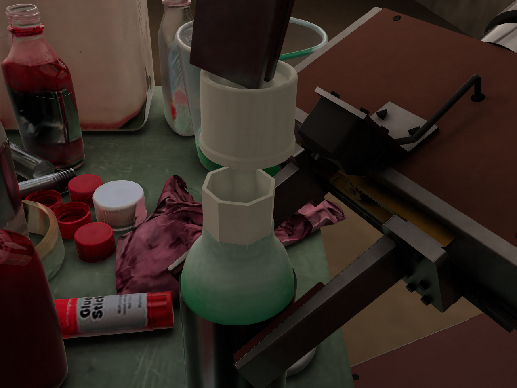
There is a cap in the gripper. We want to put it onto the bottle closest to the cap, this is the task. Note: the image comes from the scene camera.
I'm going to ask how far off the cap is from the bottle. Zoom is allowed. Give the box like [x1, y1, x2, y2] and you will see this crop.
[110, 20, 310, 220]
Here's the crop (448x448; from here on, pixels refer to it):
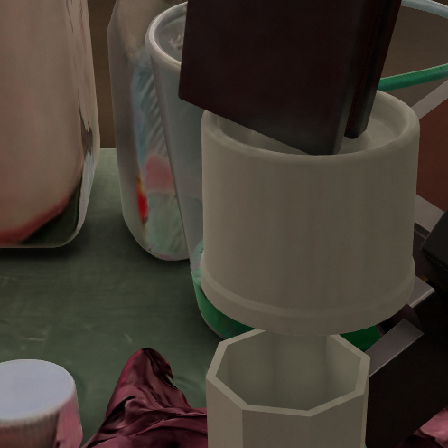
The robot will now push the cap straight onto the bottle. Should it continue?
Not yet. Move the cap 2.4 mm to the left and 1.2 mm toward the viewer. Then guide it straight on.
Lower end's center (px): (307, 285)
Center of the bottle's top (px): (289, 367)
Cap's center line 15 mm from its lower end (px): (309, 191)
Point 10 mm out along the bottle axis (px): (290, 310)
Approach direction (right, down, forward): [-0.04, 0.82, 0.57]
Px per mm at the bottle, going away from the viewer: 3.6
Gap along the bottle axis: 13.7 mm
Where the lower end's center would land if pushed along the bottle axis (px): (305, 363)
